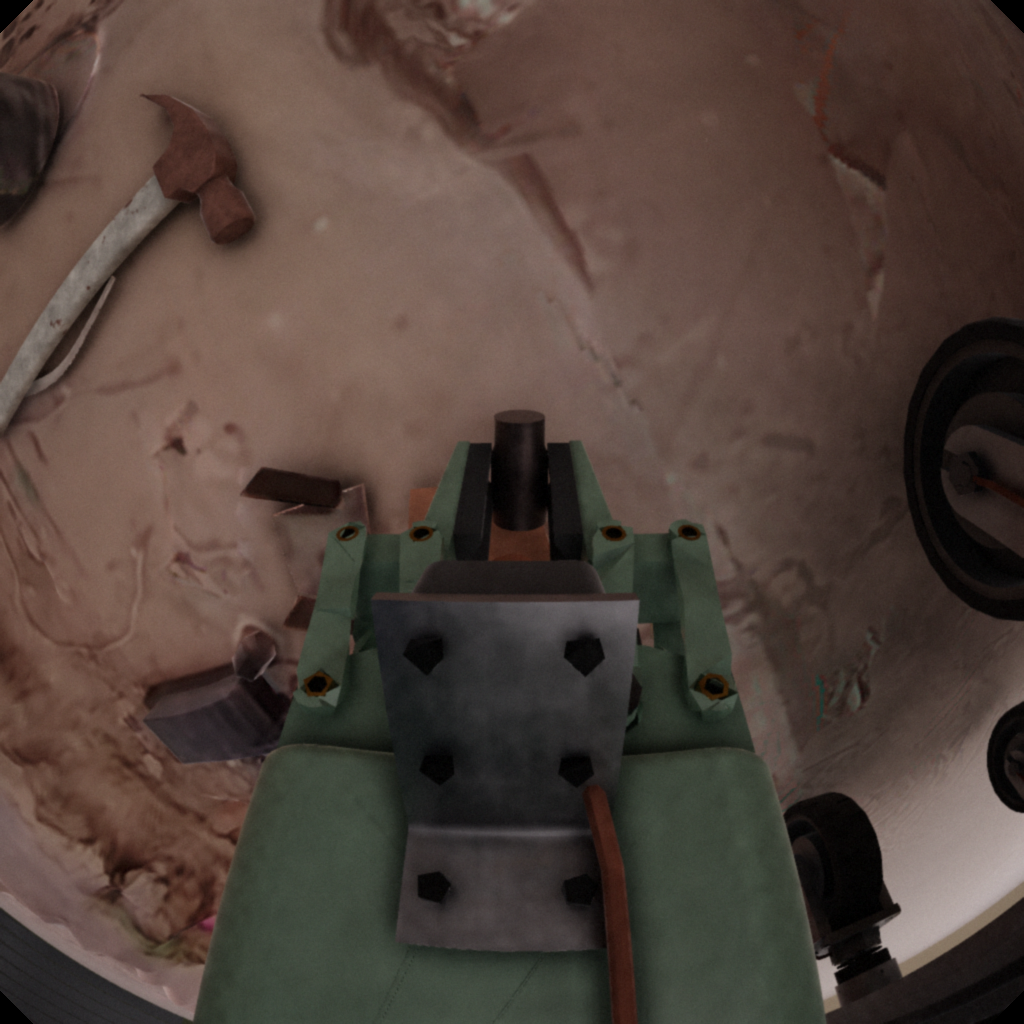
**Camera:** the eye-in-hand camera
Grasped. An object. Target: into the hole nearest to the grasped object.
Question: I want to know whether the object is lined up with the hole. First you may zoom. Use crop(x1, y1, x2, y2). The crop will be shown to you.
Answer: crop(380, 360, 680, 660)
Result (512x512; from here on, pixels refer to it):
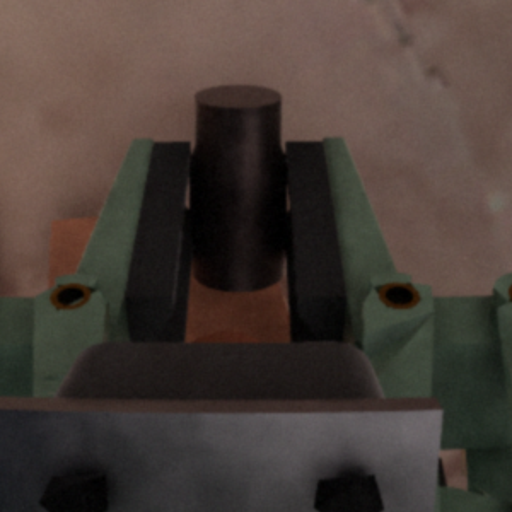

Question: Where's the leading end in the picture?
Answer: [238, 269]

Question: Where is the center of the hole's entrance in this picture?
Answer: [226, 362]

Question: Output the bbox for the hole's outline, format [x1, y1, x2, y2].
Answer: [180, 330, 273, 396]

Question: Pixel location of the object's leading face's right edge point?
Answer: [285, 269]

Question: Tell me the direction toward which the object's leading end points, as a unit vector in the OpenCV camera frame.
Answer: [0.01, 0.89, 0.45]

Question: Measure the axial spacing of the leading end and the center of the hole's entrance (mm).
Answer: 25.9

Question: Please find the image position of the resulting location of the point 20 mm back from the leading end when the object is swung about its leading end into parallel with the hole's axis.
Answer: [239, 190]

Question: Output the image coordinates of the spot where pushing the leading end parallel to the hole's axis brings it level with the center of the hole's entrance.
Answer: [236, 356]

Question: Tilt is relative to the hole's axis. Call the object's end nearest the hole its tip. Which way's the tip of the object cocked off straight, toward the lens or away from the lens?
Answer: Toward

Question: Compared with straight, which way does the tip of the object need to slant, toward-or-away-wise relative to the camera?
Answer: Away from the camera

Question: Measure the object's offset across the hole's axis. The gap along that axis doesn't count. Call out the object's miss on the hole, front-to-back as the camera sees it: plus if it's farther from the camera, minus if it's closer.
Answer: +1.8 mm

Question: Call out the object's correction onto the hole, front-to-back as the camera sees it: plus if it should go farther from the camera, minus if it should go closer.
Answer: -1.8 mm

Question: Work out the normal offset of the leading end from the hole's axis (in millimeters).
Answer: 2.8
